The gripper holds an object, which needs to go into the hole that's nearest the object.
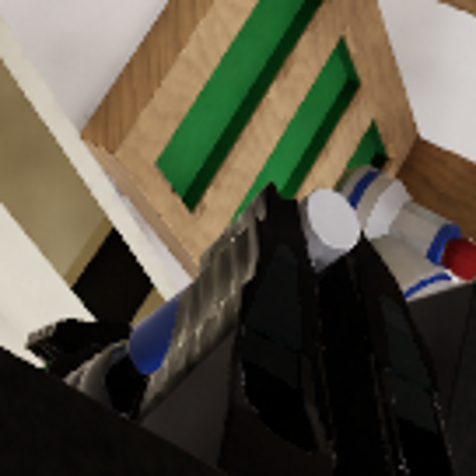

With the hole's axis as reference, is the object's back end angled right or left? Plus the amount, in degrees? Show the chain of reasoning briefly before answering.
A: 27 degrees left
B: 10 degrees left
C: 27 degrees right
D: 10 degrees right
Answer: Leading end at (150, 351)
30 mm back along its center line: (270, 264)
If it were straight, that would be at (236, 292)
The difference has a component of 37.3 px right
At about 6.89 px/mm, that's 37.3 / 6.89 = 5.4 mm
Its back end leans asin(5.4 / 30) = 10° that way, so its leading end points left
Answer: D
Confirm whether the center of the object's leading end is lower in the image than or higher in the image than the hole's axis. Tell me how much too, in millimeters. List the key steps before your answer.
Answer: Leading end at (150, 351), hole at (138, 383)
Gap along the axis ≈ 10.0 mm
Pushed straight in, it lands at (125, 368)
Its miss has a component of 12.8 px toward the top of the picture
Scale that way ≈ 6.75 px/mm
Offset = 12.8 / 6.75 = 1.9 mm
Answer: 1.9 mm higher
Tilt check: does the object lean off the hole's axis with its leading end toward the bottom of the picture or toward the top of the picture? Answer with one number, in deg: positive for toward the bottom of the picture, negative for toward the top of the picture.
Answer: 9
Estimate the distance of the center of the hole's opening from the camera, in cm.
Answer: 22.9 cm
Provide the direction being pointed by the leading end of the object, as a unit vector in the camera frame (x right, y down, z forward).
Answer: [-0.60, 0.58, 0.56]
